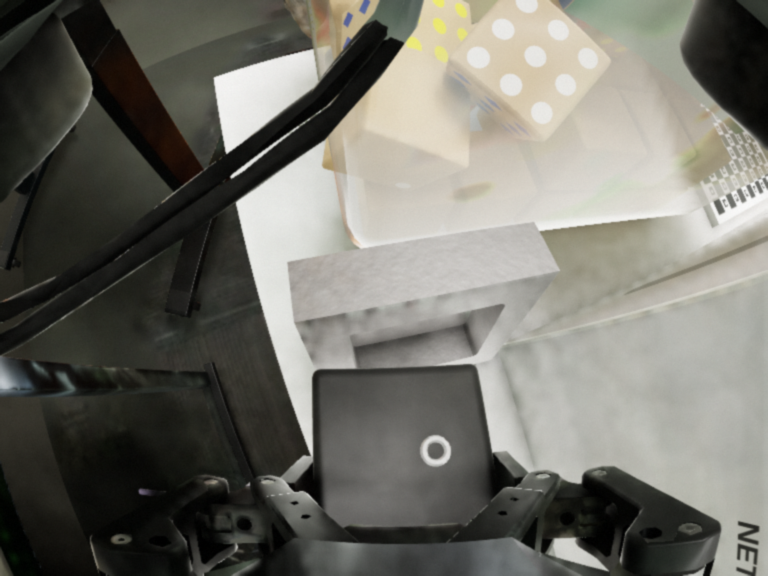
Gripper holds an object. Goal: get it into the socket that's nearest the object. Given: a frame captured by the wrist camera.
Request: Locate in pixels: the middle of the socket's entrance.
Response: (424, 348)
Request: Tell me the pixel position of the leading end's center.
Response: (389, 390)
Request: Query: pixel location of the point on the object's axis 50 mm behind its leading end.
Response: (399, 487)
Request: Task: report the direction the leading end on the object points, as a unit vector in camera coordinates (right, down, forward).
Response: [-0.09, -0.83, 0.55]
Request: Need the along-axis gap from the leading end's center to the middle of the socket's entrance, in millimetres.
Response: 18 mm
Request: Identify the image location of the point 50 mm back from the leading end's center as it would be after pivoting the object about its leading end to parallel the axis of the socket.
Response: (412, 485)
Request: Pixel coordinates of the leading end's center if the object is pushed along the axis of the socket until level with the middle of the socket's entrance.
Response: (381, 359)
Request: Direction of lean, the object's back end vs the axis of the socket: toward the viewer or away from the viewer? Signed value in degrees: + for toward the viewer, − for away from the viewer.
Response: 4
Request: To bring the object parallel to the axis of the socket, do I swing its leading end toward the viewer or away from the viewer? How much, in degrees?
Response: toward, 4°
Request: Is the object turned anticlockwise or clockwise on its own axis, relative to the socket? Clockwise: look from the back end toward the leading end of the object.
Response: clockwise
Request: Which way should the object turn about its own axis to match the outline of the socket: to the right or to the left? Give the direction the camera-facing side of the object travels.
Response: left
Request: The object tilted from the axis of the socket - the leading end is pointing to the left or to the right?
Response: right
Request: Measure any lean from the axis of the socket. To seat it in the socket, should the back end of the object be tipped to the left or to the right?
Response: right
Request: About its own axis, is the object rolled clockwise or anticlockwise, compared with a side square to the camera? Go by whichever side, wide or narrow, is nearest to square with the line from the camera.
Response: clockwise
